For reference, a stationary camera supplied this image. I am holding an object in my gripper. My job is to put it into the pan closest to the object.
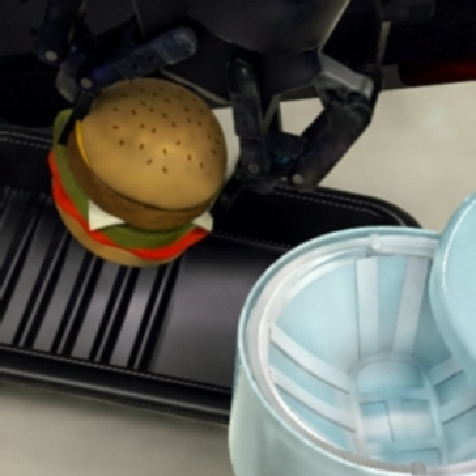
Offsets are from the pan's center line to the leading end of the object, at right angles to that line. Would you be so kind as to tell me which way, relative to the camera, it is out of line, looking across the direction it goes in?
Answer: Away from the camera
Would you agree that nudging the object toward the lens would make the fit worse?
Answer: No
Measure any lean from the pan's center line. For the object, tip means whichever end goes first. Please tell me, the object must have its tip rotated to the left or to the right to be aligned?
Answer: To the right.
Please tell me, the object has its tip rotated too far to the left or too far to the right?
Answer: Too far to the left.
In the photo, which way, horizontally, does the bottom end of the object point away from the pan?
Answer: Left
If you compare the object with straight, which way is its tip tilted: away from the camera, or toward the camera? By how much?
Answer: Away from the camera, 8 degrees
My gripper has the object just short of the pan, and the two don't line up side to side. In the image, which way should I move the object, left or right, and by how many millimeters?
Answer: Right, 18.0 mm
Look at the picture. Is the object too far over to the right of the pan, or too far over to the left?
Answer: left
